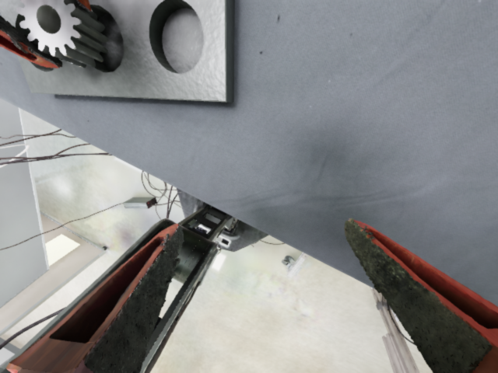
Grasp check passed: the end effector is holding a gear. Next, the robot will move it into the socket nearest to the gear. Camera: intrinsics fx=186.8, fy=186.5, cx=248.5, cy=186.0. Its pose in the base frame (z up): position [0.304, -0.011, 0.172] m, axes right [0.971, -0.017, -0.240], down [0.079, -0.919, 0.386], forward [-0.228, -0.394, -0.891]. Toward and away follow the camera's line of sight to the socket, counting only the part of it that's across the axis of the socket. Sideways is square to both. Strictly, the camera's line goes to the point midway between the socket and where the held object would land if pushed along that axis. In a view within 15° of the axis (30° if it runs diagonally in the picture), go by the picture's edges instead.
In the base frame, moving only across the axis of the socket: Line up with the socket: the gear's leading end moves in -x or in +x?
+x
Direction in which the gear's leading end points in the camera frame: [0.02, -0.28, 0.96]

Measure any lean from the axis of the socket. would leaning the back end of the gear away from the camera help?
yes
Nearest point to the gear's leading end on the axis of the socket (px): (91, 37)

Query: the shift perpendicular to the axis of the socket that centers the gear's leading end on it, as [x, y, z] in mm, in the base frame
[9.0, -0.6, 0.0]
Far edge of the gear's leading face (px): (54, 28)
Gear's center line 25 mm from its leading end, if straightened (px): (43, 25)
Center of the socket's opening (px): (99, 40)
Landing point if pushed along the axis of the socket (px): (91, 40)

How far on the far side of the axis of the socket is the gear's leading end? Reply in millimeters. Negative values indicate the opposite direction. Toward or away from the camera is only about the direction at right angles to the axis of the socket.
9

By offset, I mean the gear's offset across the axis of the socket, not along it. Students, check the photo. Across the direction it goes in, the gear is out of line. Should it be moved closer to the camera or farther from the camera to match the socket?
Closer
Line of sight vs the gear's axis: 42°
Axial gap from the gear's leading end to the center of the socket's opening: 7 mm
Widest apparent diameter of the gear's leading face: 66 px
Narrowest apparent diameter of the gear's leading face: 50 px
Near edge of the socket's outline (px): (123, 48)
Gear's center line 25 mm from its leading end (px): (48, 19)

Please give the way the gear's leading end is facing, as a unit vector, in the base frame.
[-0.22, -0.12, -0.97]
